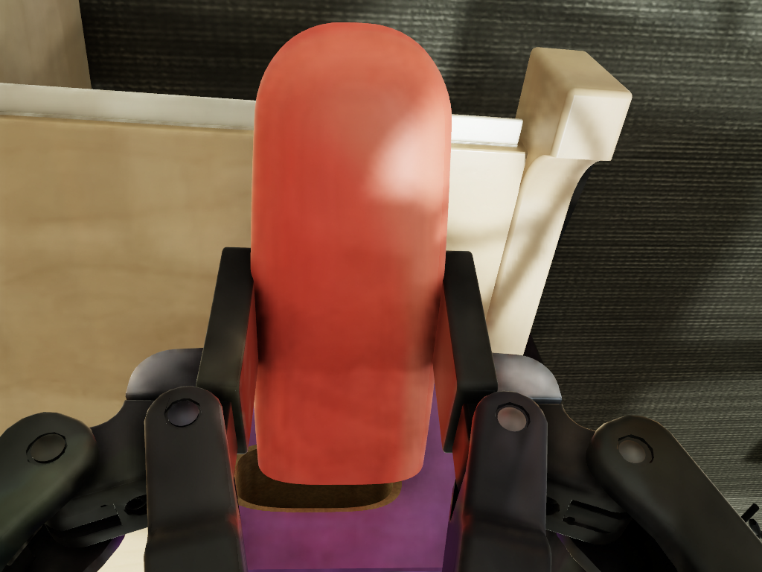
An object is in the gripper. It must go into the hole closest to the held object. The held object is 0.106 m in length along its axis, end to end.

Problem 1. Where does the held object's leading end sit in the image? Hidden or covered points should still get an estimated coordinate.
(341, 453)
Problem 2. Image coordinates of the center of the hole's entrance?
(314, 475)
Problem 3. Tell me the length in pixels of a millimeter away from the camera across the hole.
3.0
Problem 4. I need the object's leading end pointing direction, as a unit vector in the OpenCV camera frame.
[-0.06, 0.80, 0.60]
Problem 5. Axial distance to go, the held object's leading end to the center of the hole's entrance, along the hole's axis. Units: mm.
15.8 mm
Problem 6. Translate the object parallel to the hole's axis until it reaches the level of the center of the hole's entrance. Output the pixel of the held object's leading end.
(338, 492)
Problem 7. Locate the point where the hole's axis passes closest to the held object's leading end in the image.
(315, 436)
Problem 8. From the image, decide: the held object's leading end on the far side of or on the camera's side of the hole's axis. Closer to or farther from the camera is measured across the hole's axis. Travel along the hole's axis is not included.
camera's side
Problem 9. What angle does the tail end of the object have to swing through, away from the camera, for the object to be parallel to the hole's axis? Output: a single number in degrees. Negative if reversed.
1
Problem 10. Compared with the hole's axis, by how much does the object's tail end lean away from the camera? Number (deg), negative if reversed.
-1
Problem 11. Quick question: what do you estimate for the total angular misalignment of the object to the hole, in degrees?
1°
